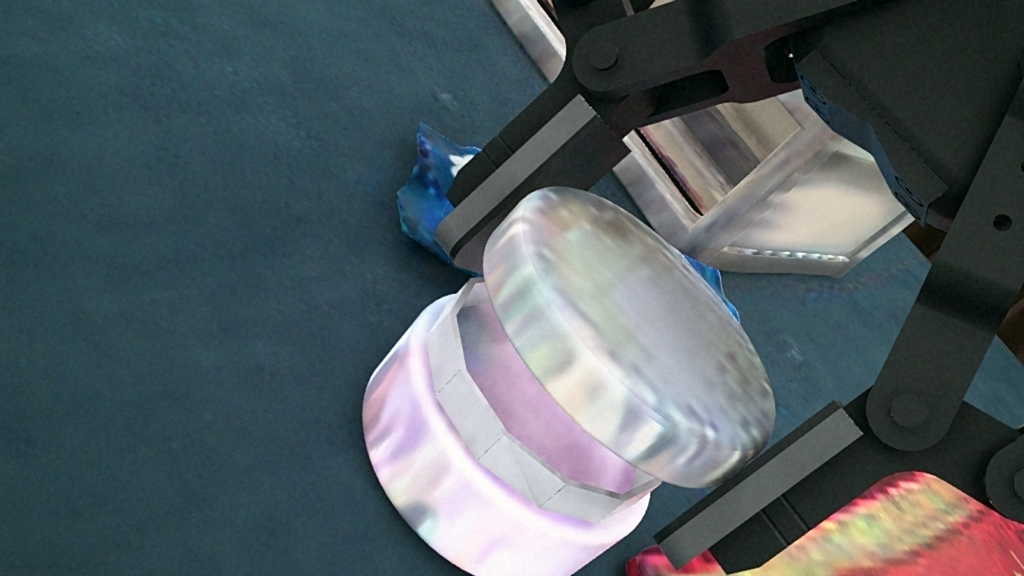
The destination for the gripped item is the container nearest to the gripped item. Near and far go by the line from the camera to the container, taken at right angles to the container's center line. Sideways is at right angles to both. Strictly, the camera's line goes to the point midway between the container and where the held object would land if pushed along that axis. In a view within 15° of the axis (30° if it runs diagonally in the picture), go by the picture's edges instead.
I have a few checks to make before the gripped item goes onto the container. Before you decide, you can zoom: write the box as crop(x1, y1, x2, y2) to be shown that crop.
crop(290, 46, 820, 576)
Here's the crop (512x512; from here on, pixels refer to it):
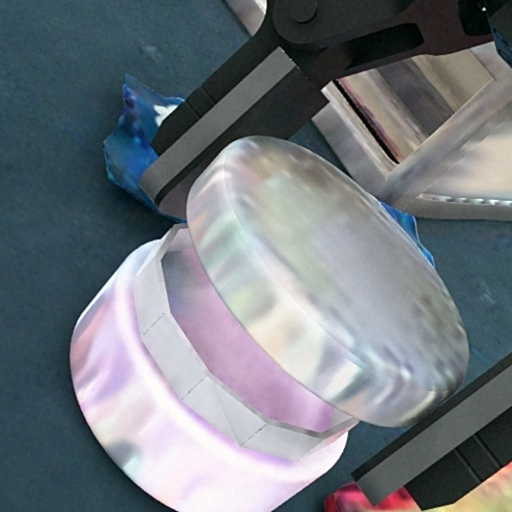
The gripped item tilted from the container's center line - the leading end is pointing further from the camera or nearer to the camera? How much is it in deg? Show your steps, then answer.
Leading end at [315, 288]
10 mm back along its center line: [352, 253]
If it were straight, that would be at [351, 254]
The difference has a component of 1.1 px further from the camera
At about 2.39 px/mm, that's 1.1 / 2.39 = 0.5 mm
Its tail end leans asin(0.5 / 10) = 3° that way, so its leading end points nearer to the camera
Answer: 3° nearer
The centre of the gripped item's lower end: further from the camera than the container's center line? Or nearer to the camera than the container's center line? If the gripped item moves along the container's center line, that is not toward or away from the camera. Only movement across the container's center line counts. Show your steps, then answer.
Leading end at [315, 288], container at [265, 321]
Gap along the axis ≈ 18.6 mm
Pushed straight on, it lands at [253, 346]
Its miss has a component of 25.9 px nearer to the camera
Scale that way ≈ 2.71 px/mm
Offset = 25.9 / 2.71 = 9.6 mm
Answer: Nearer
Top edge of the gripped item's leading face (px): [204, 169]
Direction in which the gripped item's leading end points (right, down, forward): [-0.61, 0.64, 0.46]
